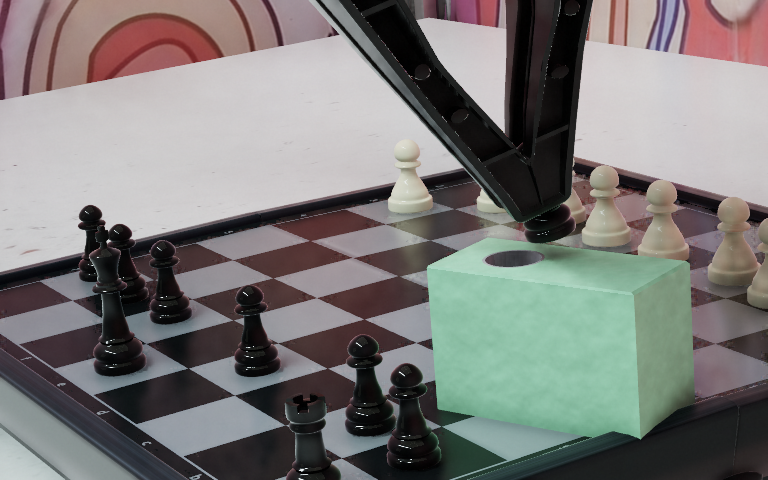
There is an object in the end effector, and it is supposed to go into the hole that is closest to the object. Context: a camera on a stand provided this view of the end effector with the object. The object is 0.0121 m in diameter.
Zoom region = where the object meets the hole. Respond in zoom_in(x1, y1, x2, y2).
zoom_in(440, 130, 700, 390)
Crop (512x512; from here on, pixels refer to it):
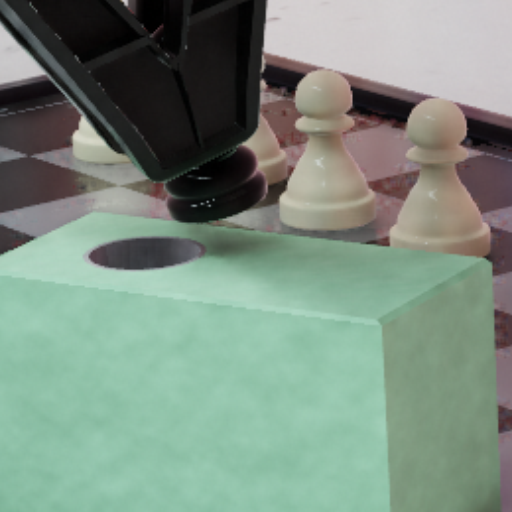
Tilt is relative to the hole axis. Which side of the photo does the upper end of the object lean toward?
The left.
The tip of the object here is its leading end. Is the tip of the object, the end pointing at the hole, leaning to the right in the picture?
Yes
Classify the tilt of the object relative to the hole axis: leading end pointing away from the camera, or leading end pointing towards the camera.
Away
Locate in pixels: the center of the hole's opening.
(144, 253)
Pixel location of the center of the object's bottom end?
(219, 203)
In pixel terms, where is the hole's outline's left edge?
(88, 256)
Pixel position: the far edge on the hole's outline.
(144, 237)
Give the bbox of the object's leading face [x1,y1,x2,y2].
[169, 182, 268, 225]
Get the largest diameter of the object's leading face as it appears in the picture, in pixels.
103
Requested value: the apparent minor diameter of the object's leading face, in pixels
35
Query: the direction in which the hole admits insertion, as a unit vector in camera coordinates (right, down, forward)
[0.08, 0.96, 0.27]
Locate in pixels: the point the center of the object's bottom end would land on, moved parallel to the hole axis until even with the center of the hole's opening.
(221, 248)
